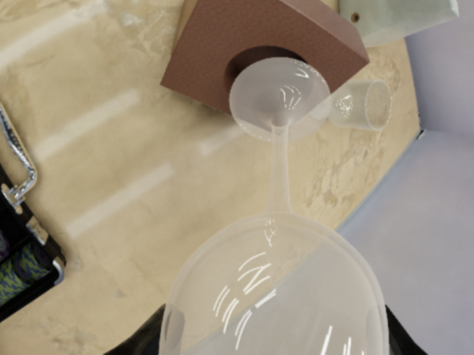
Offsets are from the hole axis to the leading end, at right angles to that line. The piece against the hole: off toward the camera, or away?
toward the camera

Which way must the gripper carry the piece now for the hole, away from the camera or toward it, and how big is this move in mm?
Away from the camera, 11 mm.

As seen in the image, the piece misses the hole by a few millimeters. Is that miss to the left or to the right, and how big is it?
To the right, 9 mm

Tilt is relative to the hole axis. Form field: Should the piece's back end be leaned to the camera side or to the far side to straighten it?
The back end should be leaned 14° to the far side.

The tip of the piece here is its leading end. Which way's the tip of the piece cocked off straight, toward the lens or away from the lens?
Away

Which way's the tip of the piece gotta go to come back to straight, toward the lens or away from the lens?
Toward
